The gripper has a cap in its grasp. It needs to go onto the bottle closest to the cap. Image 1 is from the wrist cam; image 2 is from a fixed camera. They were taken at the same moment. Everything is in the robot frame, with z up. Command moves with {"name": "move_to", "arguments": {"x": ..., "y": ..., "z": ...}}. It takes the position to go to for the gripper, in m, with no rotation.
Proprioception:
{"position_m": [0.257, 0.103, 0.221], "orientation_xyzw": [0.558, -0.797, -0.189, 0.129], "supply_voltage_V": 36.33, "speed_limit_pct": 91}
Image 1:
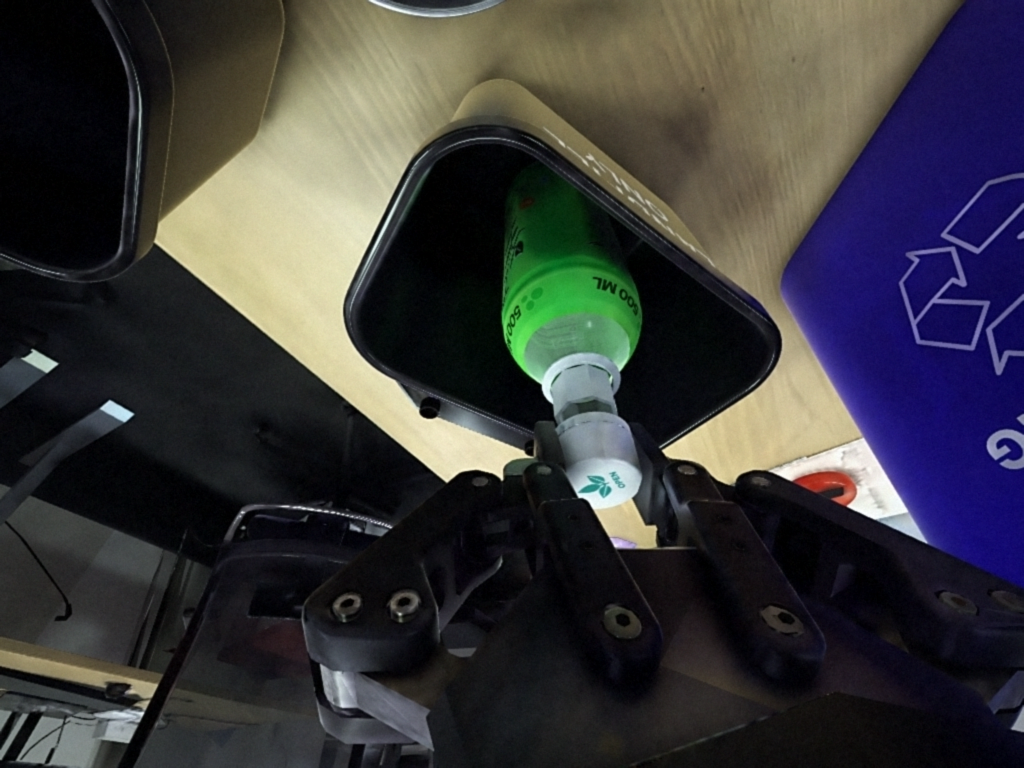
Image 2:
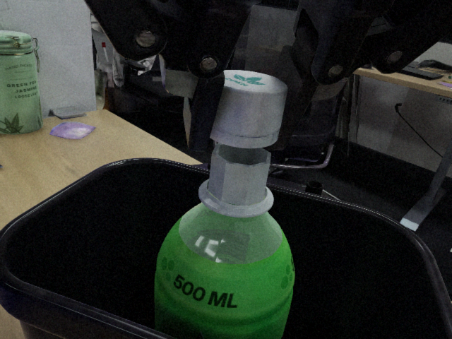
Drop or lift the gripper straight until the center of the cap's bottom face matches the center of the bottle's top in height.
{"name": "move_to", "arguments": {"x": 0.257, "y": 0.103, "z": 0.213}}
